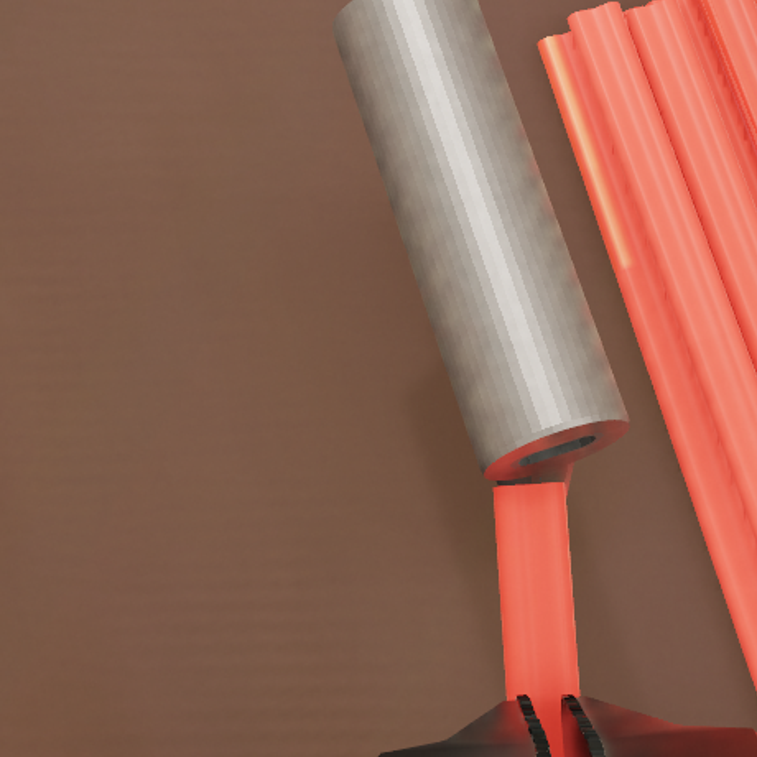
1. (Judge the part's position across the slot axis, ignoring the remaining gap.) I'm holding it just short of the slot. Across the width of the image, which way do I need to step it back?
To the right.

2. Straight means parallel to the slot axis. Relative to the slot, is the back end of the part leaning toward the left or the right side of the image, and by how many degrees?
Toward the left side, 15 degrees

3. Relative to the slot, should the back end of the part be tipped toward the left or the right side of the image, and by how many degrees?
Toward the right side, 15 degrees

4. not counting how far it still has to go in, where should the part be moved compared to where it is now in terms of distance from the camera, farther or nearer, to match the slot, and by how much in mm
nearer, 2.6 mm

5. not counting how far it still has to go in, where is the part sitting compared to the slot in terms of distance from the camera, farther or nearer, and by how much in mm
farther, 2.6 mm

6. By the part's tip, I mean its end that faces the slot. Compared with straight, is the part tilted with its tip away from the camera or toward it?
It's tilted with its tip toward the camera.
